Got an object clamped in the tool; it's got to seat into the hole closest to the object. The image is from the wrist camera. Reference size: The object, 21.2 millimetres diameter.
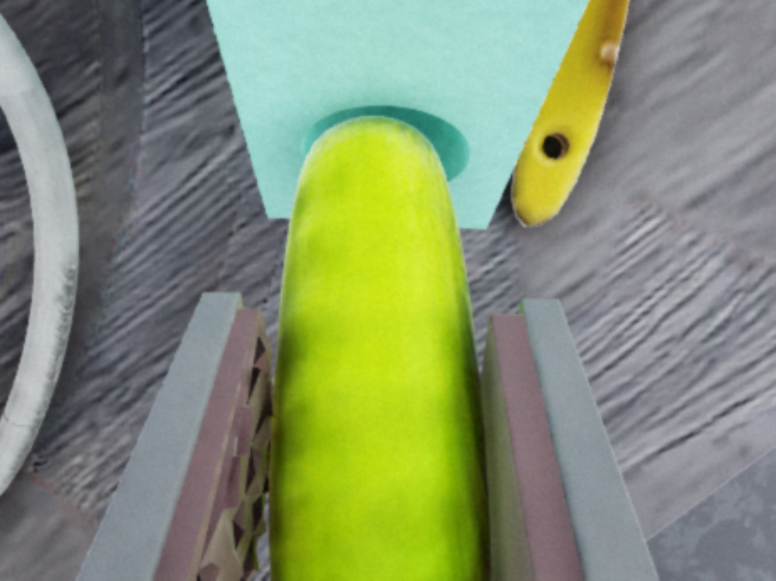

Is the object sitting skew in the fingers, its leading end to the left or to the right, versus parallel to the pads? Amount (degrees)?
Left, 3°

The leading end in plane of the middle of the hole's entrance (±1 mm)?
Yes

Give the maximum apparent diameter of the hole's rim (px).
168 px

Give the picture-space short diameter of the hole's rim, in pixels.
89 px

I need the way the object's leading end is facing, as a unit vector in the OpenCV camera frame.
[-0.03, -0.87, 0.49]

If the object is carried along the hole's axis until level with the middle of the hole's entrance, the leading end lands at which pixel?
x=371, y=130

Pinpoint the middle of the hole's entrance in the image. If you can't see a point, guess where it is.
x=385, y=155

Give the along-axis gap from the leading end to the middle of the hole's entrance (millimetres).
1 mm

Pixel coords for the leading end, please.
x=371, y=136

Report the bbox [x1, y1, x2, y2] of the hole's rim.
[301, 105, 469, 194]

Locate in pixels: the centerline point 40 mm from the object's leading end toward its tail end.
x=380, y=485

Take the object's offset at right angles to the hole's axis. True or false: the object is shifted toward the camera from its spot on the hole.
True
